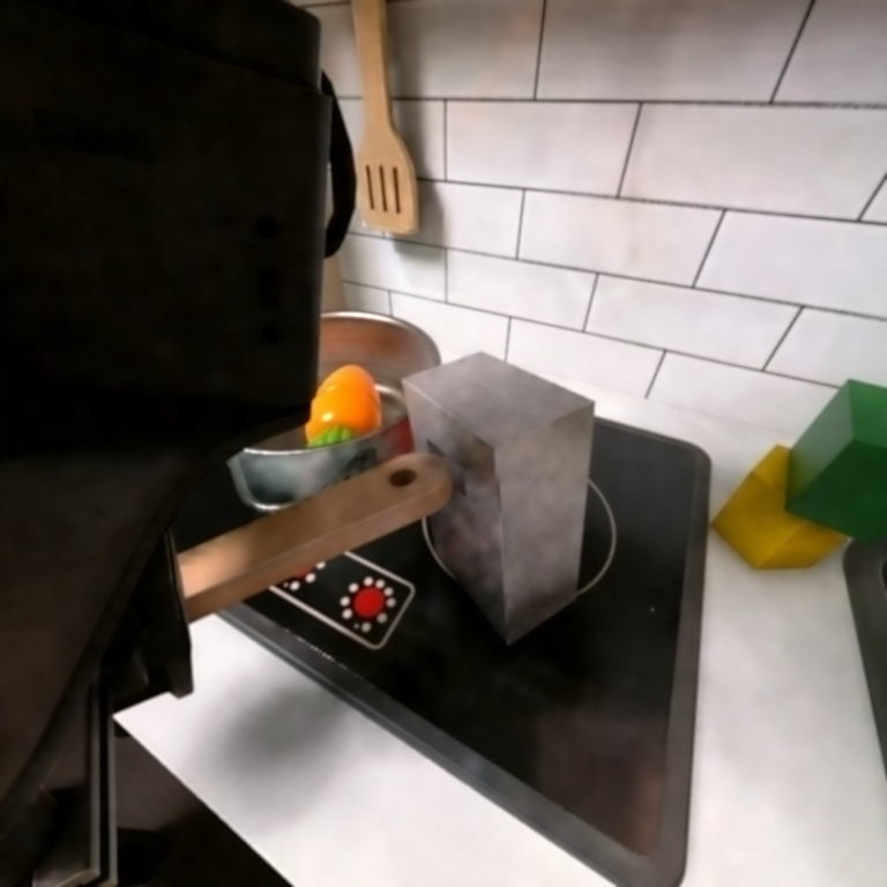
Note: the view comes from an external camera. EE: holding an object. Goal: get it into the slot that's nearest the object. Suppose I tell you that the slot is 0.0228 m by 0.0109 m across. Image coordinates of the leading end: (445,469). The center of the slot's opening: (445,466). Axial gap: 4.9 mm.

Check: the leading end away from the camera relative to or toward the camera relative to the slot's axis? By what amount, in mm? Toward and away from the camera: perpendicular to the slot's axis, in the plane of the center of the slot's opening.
toward, 12 mm
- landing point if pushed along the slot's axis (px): (459,463)
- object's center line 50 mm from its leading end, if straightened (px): (264,553)
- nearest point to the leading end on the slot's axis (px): (432,472)
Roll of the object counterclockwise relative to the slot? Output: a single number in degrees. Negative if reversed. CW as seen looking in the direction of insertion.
1
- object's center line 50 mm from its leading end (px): (263,551)
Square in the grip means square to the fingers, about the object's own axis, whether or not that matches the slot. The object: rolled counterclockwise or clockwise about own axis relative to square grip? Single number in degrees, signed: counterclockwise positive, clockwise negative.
14
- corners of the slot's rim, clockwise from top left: (426,436), (463,469), (466,498), (430,463)
